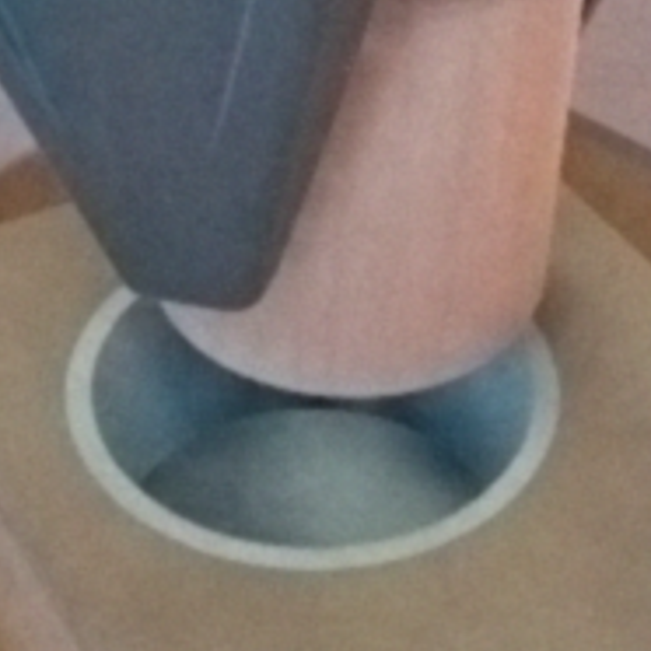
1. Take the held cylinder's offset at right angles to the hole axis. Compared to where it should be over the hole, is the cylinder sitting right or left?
right

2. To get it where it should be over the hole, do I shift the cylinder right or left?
left

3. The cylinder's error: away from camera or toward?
Away from the camera.

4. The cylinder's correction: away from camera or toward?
Toward the camera.

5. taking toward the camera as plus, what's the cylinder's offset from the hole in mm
-11 mm
